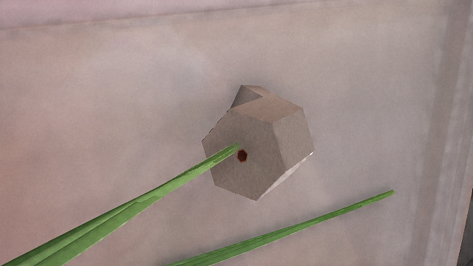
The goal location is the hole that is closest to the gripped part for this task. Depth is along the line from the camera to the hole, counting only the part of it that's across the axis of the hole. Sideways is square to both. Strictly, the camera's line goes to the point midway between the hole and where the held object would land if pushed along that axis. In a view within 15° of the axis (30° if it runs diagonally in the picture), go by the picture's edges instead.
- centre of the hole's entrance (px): [242, 155]
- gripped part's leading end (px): [236, 146]
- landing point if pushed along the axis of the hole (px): [237, 145]
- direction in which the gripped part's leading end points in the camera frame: [0.35, -0.18, 0.92]
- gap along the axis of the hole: 0.9 mm
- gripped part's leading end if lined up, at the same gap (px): [241, 156]
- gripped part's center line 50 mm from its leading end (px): [181, 178]
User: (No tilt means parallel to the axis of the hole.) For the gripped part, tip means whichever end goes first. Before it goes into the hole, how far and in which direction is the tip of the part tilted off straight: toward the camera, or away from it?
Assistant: 6° away from the camera
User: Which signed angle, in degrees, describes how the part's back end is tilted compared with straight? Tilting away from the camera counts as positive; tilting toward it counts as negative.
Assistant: -6°
